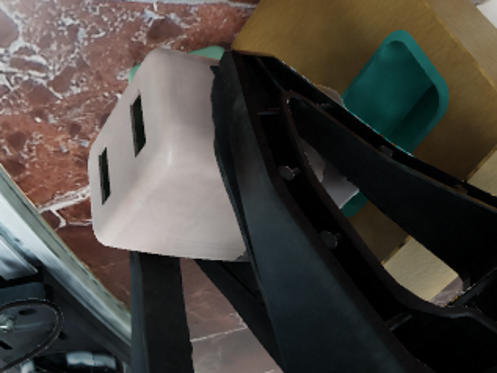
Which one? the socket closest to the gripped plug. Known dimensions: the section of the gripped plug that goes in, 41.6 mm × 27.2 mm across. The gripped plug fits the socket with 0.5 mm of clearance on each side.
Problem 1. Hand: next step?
Twist the gripped plug 6.7° counterclockwise, as seen from its tail end. Move the gripped plug 16 mm up in the image and 4 mm away from the camera. Then slide it straight in.
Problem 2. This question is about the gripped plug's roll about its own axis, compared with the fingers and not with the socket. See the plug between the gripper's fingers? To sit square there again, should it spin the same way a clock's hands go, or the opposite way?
It should spin the opposite way to a clock's hands, by 1.9°.
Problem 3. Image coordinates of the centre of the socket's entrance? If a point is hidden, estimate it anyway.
(371, 124)
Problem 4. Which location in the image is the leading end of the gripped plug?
(355, 184)
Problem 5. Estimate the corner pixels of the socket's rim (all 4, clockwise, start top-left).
(395, 31), (447, 102), (346, 216), (310, 140)
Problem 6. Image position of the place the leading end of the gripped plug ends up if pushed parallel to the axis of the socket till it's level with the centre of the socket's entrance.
(371, 186)
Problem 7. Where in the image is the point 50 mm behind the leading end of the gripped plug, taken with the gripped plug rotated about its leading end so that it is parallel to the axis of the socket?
(169, 153)
